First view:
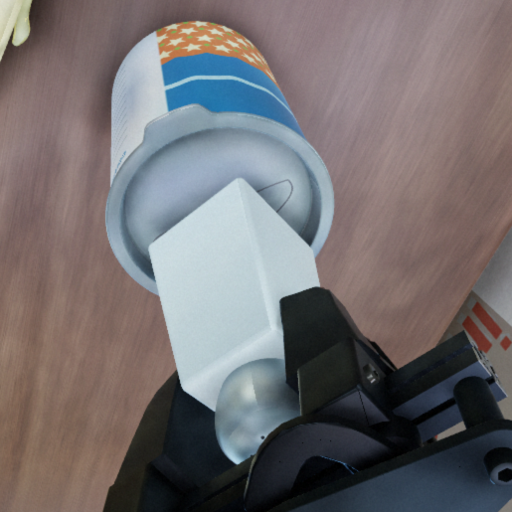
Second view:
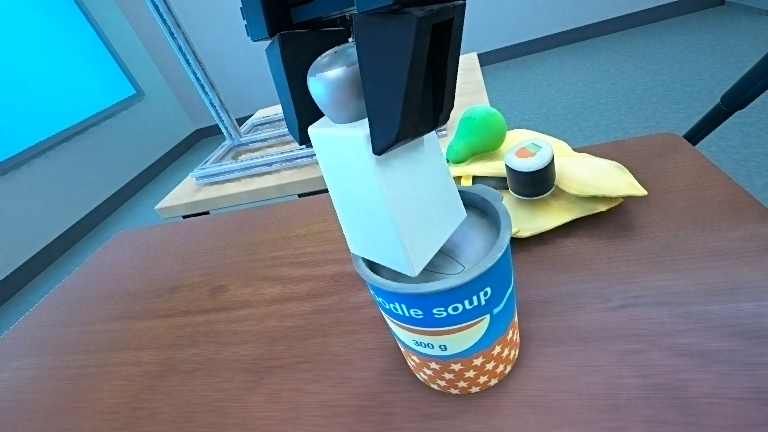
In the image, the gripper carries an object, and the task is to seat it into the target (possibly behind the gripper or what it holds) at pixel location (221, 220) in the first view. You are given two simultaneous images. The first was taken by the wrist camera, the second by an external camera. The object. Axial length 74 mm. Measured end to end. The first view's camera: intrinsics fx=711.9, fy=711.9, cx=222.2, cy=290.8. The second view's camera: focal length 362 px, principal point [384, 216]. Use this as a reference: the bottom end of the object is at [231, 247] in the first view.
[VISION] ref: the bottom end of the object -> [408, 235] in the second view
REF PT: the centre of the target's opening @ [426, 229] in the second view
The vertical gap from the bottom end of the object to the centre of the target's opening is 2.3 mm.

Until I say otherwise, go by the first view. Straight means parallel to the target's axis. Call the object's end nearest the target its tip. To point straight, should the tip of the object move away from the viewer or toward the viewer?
away
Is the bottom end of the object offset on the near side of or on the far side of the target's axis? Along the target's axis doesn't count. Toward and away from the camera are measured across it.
Far side
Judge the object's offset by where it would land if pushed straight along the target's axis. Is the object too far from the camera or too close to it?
Too far from the camera, by 8.3 mm.
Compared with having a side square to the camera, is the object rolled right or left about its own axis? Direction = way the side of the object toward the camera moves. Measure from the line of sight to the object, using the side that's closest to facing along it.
Left
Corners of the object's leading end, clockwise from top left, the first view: [145, 245], [239, 173], [314, 249], [224, 310]
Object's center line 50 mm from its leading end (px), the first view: [259, 372]
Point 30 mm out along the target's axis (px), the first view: [235, 285]
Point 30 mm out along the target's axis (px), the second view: [408, 167]
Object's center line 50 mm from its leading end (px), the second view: [367, 122]
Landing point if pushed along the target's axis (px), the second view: [409, 239]
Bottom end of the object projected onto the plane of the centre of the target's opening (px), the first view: [230, 242]
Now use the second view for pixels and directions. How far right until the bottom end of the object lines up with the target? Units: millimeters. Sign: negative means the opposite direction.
+7.8
